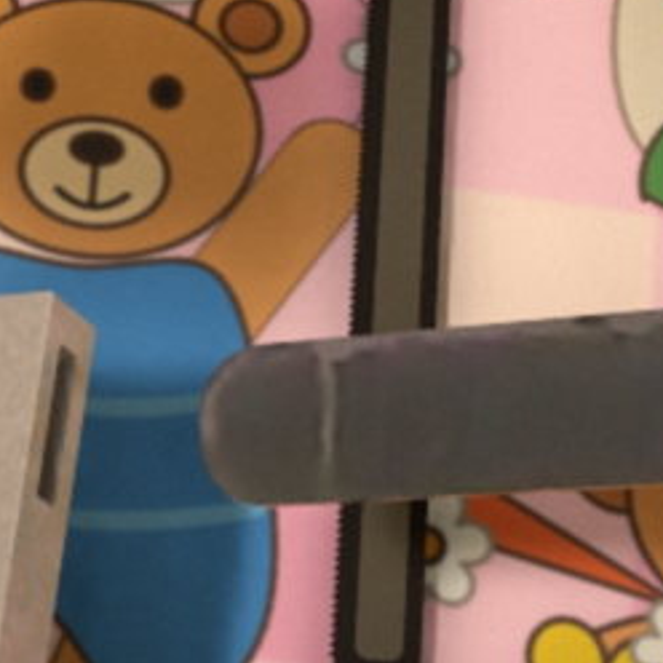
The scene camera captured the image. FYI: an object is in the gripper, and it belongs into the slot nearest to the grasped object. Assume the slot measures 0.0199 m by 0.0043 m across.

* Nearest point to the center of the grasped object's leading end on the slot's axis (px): [195, 415]

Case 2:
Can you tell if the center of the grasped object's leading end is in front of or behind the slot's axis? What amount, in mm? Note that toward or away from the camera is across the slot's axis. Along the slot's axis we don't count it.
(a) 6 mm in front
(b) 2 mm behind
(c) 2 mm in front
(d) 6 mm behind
b

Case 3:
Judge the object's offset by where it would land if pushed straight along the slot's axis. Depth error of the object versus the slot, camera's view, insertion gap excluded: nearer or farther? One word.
farther
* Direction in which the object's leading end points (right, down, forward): [-0.89, 0.10, 0.45]
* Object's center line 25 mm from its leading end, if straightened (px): [396, 415]
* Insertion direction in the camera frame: [-0.89, 0.10, 0.44]

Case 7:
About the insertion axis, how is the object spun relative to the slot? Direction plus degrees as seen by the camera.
CCW 15°
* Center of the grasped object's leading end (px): [204, 428]
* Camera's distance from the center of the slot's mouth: 34.6 cm

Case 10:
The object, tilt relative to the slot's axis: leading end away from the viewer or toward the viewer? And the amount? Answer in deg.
Away, 1°
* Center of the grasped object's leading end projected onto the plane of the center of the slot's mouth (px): [66, 437]
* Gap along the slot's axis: 19 mm
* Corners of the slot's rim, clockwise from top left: [60, 342], [77, 356], [54, 508], [36, 496]
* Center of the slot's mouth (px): [57, 425]
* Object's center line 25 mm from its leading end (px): [395, 414]
